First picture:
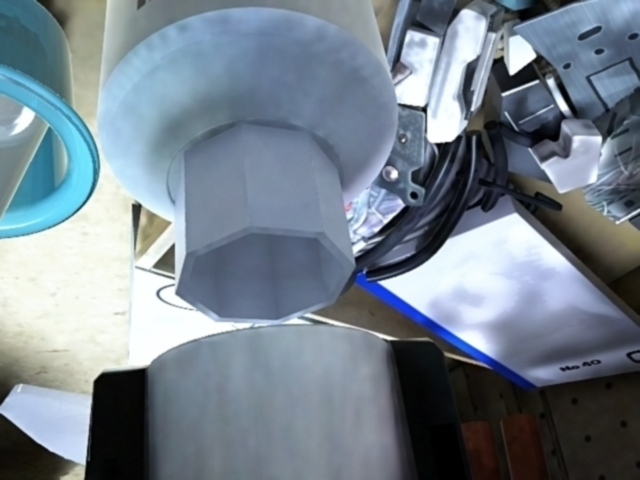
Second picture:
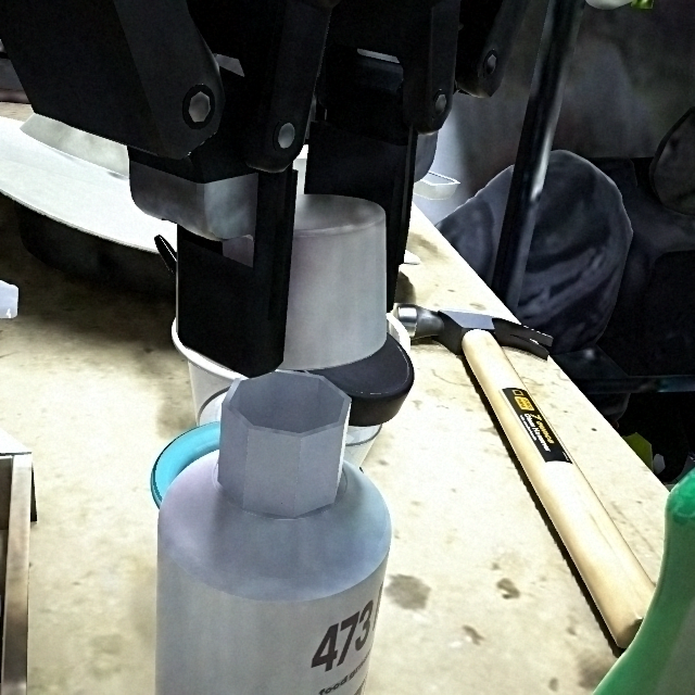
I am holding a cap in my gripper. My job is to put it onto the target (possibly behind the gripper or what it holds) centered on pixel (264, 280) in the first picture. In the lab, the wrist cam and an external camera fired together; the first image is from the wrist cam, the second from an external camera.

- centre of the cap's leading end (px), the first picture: (269, 365)
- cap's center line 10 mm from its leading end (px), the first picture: (276, 441)
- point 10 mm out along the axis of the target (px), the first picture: (270, 340)
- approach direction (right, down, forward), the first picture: [-0.12, -0.80, 0.59]
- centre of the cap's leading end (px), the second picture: (304, 339)
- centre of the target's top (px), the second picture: (288, 400)
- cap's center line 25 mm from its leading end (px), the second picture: (298, 213)
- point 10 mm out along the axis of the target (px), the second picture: (292, 357)
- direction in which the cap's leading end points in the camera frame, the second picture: [0.02, 0.93, 0.36]
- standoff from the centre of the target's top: 14.9 mm
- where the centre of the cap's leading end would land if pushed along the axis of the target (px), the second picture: (297, 403)
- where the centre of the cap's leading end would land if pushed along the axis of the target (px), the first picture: (261, 272)
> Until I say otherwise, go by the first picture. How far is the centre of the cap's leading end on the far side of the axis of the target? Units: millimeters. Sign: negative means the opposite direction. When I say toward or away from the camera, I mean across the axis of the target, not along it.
-2.2
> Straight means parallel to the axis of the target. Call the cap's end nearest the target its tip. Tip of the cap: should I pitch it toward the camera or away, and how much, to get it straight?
Away, 10°
